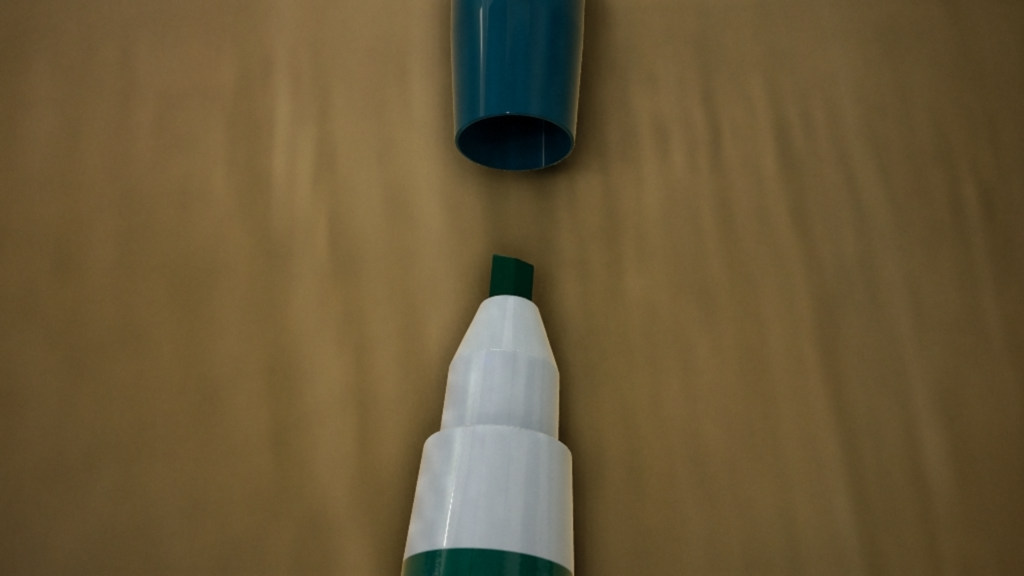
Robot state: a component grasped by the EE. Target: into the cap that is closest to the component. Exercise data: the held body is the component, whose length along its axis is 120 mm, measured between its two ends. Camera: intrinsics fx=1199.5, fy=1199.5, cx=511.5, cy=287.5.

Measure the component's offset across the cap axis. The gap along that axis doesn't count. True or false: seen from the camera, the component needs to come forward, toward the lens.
True

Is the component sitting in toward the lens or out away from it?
out

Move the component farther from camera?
No

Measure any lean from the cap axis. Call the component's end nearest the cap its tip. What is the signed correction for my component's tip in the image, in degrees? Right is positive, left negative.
-3°

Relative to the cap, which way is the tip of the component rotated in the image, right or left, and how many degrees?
Right, 3 degrees

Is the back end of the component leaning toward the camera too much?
Yes
